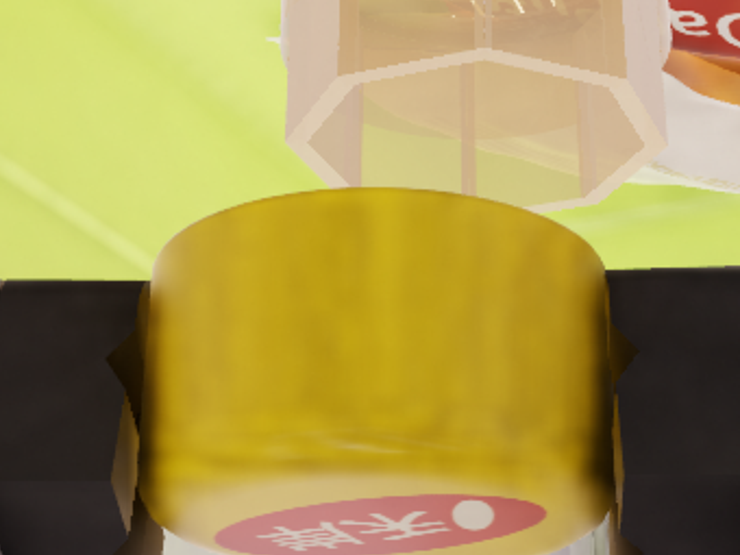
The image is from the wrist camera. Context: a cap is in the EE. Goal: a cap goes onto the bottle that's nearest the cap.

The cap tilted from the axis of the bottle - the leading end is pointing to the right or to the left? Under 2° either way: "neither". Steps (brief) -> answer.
Leading end at (379, 278)
10 mm back along its center line: (377, 421)
If it were straight, that would be at (377, 419)
The difference has a component of 0.3 px to the right
At about 15.18 px/mm, that's 0.3 / 15.18 = 0.0 mm
Its tail end leans asin(0.0 / 10) = 0° that way
Answer: neither
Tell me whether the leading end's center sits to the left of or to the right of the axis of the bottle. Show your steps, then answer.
Leading end at (379, 278), bottle at (477, 144)
Gap along the axis ≈ 6.9 mm
Pushed straight on, it lands at (380, 188)
Its miss has a component of 97.5 px to the left
Scale that way ≈ 14.49 px/mm
Offset = 97.5 / 14.49 = 6.7 mm
Answer: Left
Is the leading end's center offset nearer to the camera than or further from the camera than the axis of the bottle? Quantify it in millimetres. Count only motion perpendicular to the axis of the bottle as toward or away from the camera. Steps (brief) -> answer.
Leading end at (379, 278), bottle at (477, 144)
Gap along the axis ≈ 6.9 mm
Pushed straight on, it lands at (380, 188)
Its miss has a component of 43.8 px further from the camera
Scale that way ≈ 6.51 px/mm
Offset = 43.8 / 6.51 = 6.7 mm
Answer: Further, 6.7 mm
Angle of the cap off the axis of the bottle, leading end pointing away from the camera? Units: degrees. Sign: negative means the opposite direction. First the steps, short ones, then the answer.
If it were straight, the cap would be seen about 67° from end-on
It's seen about 68° from end-on
Its tail end leans 68 - 67 = 1° further from the camera, so its leading end points nearer to the camera
Answer: -1
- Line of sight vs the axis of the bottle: 63°
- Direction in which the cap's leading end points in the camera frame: [0.01, -0.86, 0.50]
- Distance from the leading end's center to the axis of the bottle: 9.5 mm
